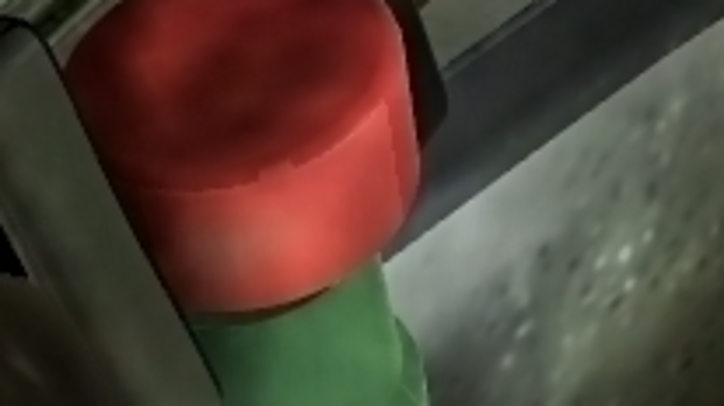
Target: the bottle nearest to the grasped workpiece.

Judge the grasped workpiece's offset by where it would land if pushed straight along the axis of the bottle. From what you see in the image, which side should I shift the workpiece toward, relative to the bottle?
The left
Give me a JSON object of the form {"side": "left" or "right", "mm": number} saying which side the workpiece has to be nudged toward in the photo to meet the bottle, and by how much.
{"side": "left", "mm": 2.0}
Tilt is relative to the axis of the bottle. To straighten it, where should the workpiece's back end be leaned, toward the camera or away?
It should be leaned away from the camera.
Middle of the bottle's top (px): [238, 230]
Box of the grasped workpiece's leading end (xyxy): [90, 74, 420, 313]
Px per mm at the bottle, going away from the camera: 8.5
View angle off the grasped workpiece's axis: 46.7°
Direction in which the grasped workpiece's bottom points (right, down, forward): [0.20, 0.69, 0.70]
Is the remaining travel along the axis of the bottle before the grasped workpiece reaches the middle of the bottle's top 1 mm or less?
No
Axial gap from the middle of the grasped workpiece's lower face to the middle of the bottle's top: 4.2 mm
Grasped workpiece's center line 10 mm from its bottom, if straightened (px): [227, 89]
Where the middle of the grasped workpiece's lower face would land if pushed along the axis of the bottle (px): [263, 225]
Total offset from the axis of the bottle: 2.0 mm
